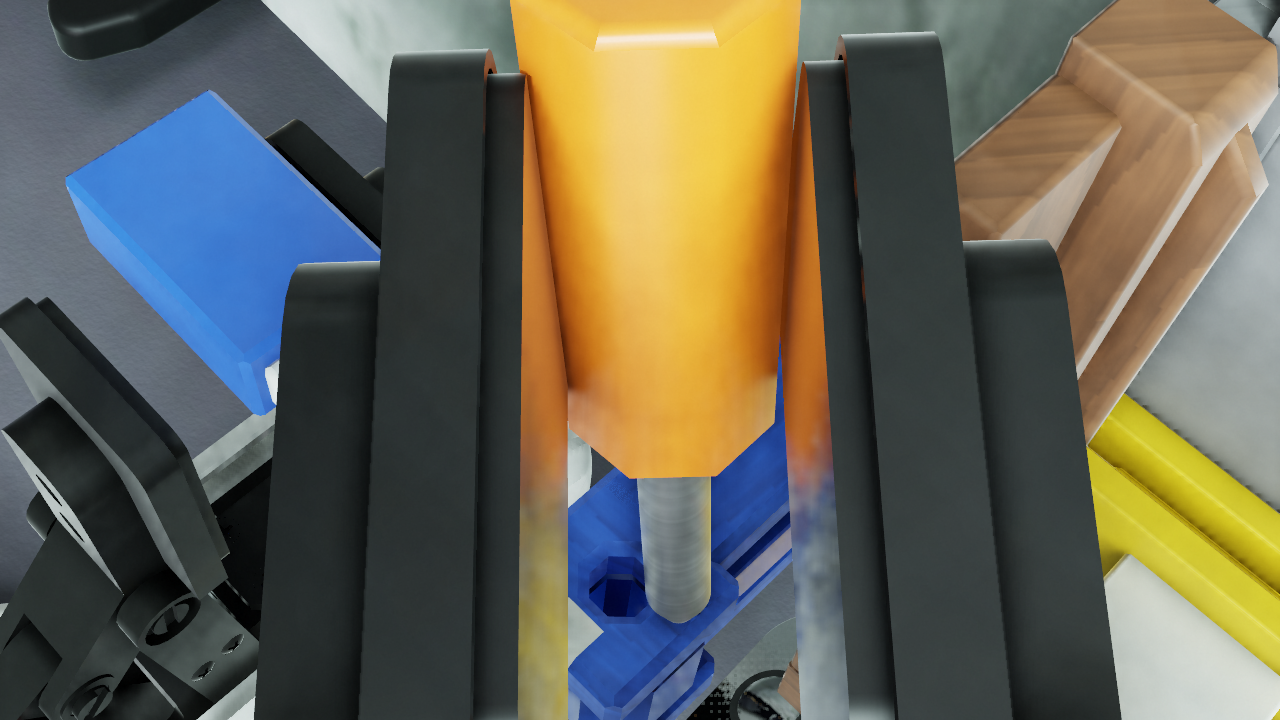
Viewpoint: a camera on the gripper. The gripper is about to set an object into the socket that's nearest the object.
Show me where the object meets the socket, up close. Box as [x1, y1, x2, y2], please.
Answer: [430, 310, 840, 720]
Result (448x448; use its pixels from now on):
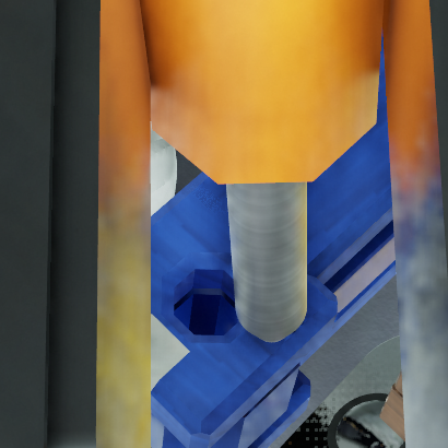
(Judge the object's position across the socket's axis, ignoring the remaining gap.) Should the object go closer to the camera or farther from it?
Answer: Farther
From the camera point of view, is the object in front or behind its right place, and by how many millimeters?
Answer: In front, 5.0 mm
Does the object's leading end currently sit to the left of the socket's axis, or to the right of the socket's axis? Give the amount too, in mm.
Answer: 6.0 mm right
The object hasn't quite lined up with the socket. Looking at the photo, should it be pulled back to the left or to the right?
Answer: It should be pulled back to the left.
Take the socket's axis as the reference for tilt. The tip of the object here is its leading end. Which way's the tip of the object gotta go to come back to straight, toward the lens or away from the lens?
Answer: Away
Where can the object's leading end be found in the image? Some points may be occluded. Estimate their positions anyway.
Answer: (271, 327)
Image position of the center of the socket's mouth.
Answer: (209, 297)
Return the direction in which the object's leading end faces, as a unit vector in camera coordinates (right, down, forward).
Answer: [0.04, 0.58, 0.81]
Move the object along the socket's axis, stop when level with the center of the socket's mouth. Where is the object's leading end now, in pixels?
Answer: (263, 361)
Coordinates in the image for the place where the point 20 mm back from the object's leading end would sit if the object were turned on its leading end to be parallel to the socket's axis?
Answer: (296, 230)
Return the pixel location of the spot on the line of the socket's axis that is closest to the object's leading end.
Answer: (215, 261)
